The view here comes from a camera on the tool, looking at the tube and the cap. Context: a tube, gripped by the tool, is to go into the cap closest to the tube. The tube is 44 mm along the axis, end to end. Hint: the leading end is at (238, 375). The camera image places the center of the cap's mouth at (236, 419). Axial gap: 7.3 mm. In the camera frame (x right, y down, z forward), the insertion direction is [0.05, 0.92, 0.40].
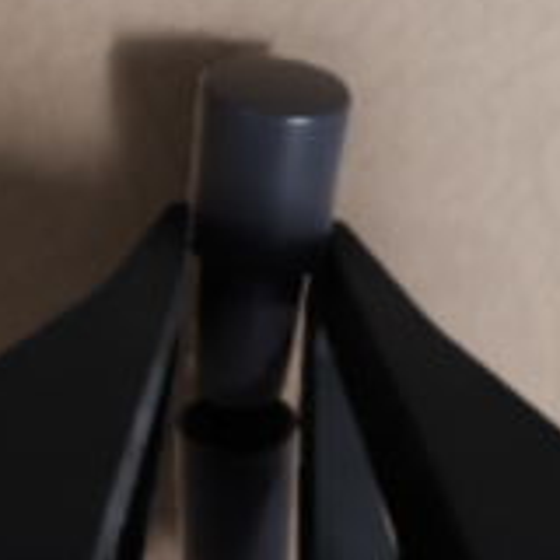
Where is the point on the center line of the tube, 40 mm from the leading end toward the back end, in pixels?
(274, 111)
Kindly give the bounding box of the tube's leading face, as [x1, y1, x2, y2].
[189, 344, 286, 409]
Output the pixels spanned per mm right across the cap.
7.0
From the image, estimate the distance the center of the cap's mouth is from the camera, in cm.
13.3 cm
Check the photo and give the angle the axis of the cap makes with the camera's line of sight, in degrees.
56.4°
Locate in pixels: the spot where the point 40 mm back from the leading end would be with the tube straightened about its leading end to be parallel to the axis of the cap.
(235, 91)
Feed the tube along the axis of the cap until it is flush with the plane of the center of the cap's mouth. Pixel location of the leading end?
(238, 419)
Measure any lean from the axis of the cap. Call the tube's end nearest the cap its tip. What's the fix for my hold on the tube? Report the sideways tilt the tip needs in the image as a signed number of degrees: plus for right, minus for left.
6.3°
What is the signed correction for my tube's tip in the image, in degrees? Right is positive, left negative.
6.3°
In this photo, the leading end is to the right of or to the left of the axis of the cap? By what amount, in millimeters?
0 mm
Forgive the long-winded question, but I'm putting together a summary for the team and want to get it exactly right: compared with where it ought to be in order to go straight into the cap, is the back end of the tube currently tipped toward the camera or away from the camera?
Toward
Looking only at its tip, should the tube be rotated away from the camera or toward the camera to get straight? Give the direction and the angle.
Toward the camera, 10.0°
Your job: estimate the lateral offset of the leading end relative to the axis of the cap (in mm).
0 mm
